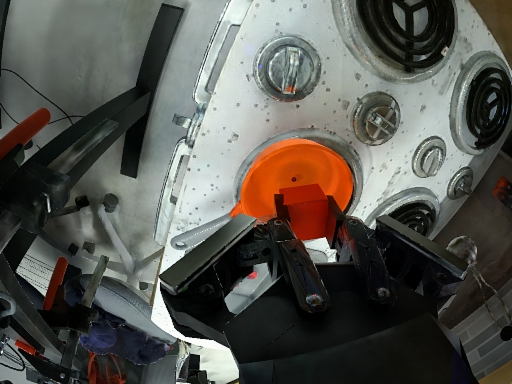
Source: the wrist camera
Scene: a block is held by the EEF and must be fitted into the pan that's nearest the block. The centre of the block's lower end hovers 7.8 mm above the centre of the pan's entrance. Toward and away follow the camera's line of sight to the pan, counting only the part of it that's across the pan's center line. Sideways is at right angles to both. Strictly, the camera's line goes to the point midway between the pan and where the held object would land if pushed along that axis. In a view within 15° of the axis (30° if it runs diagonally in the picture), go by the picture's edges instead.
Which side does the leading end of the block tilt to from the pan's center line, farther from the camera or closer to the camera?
Farther
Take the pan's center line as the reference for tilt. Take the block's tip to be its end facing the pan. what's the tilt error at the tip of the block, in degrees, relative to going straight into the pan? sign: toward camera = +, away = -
-13°
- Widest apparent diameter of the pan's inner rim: 108 px
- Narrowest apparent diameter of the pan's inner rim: 84 px
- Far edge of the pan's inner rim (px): (310, 231)
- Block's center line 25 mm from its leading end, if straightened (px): (308, 226)
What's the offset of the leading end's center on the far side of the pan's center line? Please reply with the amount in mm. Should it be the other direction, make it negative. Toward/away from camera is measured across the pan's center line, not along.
0
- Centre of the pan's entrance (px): (298, 197)
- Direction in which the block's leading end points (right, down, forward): [0.02, -0.39, 0.92]
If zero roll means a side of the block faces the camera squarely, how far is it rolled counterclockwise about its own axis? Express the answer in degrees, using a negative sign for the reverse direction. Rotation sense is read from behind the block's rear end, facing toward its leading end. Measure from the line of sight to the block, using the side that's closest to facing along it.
-12
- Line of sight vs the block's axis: 27°
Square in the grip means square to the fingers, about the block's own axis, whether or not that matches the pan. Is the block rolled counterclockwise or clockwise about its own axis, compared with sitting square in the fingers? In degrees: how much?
Counterclockwise, 10°
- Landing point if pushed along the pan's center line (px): (298, 197)
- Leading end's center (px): (300, 203)
